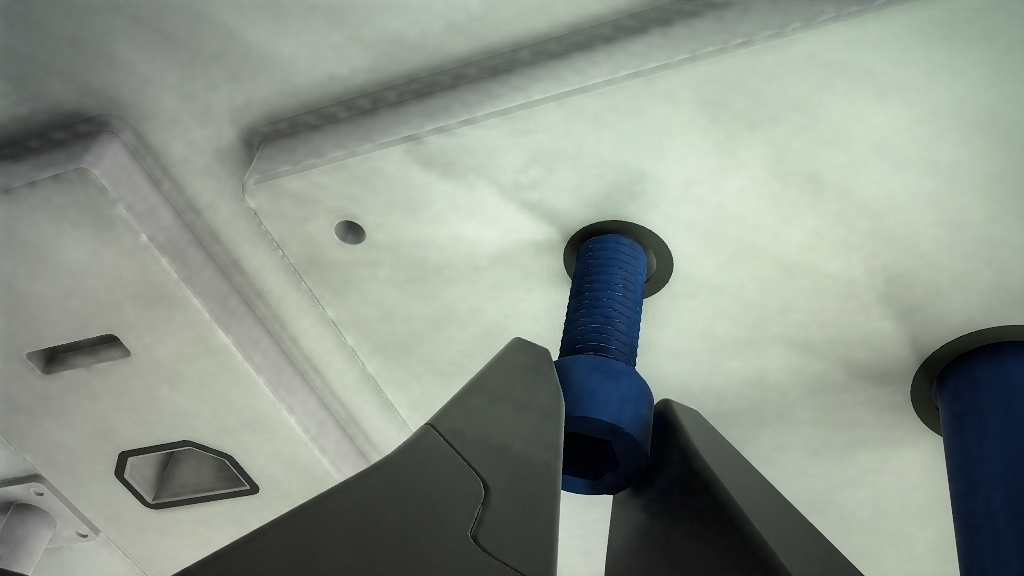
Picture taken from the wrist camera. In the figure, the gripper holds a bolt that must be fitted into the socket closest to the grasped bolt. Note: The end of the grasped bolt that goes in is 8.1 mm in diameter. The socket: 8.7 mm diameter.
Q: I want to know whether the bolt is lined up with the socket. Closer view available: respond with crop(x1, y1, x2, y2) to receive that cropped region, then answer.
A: crop(420, 140, 780, 500)
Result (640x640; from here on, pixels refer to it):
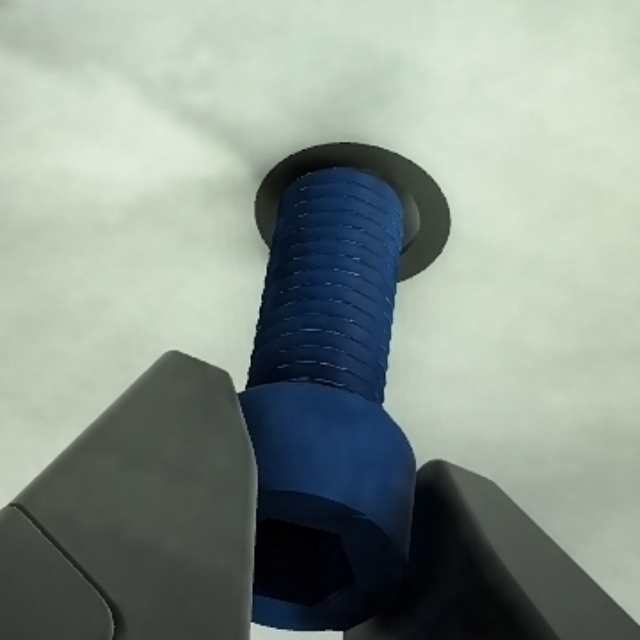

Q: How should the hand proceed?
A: Move the bolt 0.7 mm right and 1.5 mm away from the camera. Then slide it straight in.

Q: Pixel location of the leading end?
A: (340, 214)

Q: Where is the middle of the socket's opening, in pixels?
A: (351, 218)

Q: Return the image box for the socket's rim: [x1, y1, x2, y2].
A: [284, 166, 420, 267]

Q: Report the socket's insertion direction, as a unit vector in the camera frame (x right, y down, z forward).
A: [0.16, -0.68, 0.71]

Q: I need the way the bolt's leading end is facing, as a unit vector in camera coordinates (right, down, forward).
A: [0.16, -0.69, 0.70]

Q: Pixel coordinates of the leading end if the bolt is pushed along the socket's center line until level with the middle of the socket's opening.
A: (343, 198)

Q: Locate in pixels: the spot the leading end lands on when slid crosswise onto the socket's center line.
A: (349, 233)

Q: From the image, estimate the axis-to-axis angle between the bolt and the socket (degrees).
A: 1°
